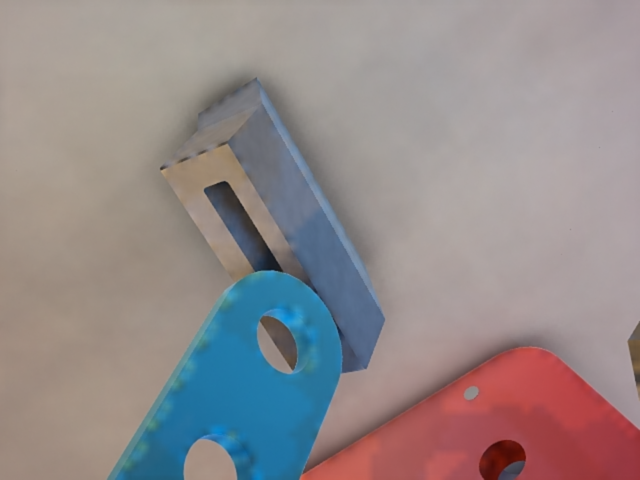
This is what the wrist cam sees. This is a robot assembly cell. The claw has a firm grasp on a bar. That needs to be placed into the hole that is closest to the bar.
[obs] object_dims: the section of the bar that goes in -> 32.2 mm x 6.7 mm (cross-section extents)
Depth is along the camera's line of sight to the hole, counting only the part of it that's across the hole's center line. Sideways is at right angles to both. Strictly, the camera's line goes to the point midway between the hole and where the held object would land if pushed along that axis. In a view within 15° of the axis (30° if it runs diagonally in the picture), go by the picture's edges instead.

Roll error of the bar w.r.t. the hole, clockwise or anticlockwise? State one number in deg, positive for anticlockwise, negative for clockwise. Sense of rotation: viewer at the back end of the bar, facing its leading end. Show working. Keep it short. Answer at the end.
Across its leading end, its midline runs from (284, 274) to (323, 309)
Matched to the hole, that would run from (289, 272) to (318, 311)
So it's rolled about 16° anticlockwise
=> 16
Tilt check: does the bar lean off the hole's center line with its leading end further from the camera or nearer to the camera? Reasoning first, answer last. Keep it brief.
If it were straight, the bar would be seen about 44° from end-on
It's seen about 50° from end-on
Its back end leans 50 - 44 = 6° further from the camera, so its leading end points nearer to the camera
=> Nearer
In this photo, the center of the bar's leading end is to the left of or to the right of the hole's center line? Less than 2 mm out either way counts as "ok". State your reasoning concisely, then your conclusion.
Leading end at (304, 292), hole at (248, 238)
Gap along the axis ≈ 7.4 mm
Pushed straight in, it lands at (313, 274)
Its miss has a component of 74.4 px to the right
Scale that way ≈ 3.93 px/mm
Offset = 74.4 / 3.93 = 18.9 mm
=> Right
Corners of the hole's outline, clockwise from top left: (201, 188), (226, 179), (292, 286), (268, 292)
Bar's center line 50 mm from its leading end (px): (216, 466)
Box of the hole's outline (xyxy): [201, 179, 292, 292]
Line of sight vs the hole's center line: 42 degrees
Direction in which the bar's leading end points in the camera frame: [0.33, -0.64, 0.69]
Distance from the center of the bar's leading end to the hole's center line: 18.9 mm
